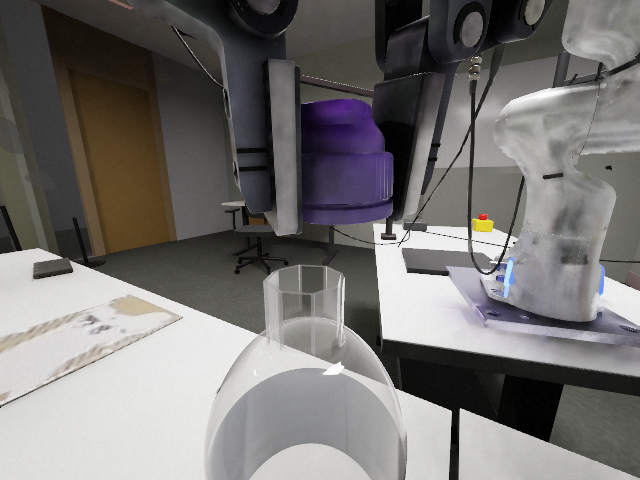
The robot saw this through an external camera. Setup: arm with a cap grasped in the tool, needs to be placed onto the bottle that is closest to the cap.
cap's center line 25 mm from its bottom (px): (336, 122)
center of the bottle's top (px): (304, 277)
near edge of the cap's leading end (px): (342, 226)

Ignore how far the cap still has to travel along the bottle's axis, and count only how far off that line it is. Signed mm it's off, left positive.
-10.5 mm
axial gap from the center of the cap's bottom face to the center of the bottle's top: 21.6 mm
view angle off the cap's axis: 77.9 degrees
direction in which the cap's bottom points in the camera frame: [0.04, 0.95, 0.32]
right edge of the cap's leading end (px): (391, 210)
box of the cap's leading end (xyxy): [286, 202, 392, 226]

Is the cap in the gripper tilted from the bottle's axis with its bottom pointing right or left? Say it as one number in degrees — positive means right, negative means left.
2.4

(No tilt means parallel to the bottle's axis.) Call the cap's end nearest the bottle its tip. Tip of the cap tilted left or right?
Right
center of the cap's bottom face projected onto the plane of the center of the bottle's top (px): (336, 277)

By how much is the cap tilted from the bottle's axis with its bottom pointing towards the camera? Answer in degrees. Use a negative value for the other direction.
-5.2

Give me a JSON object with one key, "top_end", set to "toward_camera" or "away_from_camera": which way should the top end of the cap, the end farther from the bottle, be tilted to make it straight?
{"top_end": "away_from_camera"}
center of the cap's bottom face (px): (338, 212)
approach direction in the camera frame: [0.00, 0.97, 0.23]
